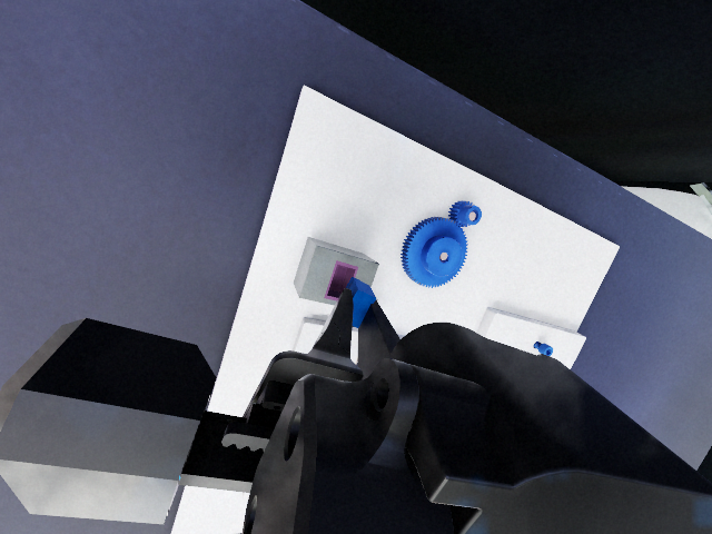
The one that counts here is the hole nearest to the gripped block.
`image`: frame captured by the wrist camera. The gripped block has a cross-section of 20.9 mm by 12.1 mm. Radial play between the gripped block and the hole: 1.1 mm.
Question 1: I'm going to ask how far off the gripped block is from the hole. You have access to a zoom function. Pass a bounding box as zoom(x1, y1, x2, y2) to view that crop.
zoom(290, 220, 410, 340)
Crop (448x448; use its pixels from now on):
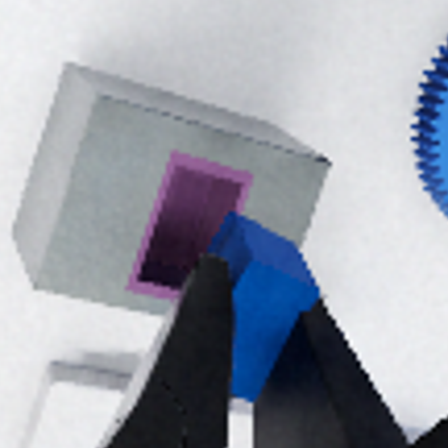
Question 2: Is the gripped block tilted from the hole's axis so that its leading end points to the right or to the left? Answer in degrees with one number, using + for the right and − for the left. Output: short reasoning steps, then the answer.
Leading end at (225, 259)
20 mm back along its center line: (245, 314)
If it were straight, that would be at (265, 303)
The difference has a component of 19.8 px to the left
At about 6.25 px/mm, that's 19.8 / 6.25 = 3.2 mm
Its back end leans asin(3.2 / 20) = 9° that way, so its leading end points to the right
Answer: 9
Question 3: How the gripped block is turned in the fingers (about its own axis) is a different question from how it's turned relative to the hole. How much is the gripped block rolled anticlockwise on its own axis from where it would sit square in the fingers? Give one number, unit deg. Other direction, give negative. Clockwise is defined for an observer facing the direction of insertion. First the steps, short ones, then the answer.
Across its leading end, its midline runs from (202, 299) to (250, 218)
Square in the fingers, that would run from (206, 301) to (245, 217)
So it's rolled about 6° clockwise
Answer: -6
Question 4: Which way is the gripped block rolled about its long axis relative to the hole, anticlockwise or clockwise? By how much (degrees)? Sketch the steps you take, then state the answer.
Across its leading end, its midline runs from (202, 299) to (250, 218)
Matched to the hole, that would run from (208, 301) to (243, 216)
So it's rolled about 8° clockwise
Answer: 8 degrees clockwise
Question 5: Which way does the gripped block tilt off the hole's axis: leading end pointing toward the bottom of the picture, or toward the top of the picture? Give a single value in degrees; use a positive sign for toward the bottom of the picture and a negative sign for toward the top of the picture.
-4
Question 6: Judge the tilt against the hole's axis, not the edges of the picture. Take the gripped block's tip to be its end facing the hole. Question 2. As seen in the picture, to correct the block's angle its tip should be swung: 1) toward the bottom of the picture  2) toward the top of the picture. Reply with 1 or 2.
1
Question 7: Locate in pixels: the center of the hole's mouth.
(190, 231)
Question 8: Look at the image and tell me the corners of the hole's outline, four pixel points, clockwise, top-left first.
(175, 164), (245, 183), (205, 296), (135, 280)
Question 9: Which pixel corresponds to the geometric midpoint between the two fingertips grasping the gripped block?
(236, 289)
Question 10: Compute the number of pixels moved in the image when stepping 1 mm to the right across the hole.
5.2
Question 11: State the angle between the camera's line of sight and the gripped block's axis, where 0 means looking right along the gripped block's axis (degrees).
26
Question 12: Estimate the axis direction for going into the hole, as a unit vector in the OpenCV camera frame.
[-0.32, -0.27, 0.91]
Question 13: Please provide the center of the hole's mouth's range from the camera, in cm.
20.6 cm
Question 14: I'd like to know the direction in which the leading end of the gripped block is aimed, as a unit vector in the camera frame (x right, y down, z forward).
[-0.16, -0.35, 0.92]
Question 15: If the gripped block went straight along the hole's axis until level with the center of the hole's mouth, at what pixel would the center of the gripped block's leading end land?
(192, 222)
